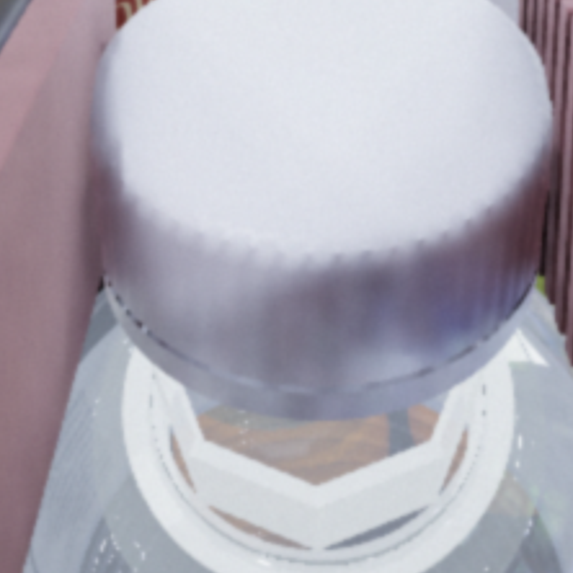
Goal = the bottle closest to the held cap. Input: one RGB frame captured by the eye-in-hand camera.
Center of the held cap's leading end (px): (319, 245)
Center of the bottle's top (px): (317, 334)
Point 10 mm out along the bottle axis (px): (317, 277)
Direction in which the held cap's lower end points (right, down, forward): [0.00, 0.73, 0.68]
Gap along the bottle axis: 0.006 m
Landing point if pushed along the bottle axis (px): (320, 281)
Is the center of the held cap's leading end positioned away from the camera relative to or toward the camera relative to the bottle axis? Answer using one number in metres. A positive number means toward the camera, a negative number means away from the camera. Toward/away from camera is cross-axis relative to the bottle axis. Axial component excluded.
-0.004
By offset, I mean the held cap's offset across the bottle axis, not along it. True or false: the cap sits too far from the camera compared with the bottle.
True
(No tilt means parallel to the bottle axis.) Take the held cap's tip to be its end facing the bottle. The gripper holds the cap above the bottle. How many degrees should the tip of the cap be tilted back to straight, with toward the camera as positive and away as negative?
-18.3°
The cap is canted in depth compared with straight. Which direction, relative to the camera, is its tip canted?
Toward the camera
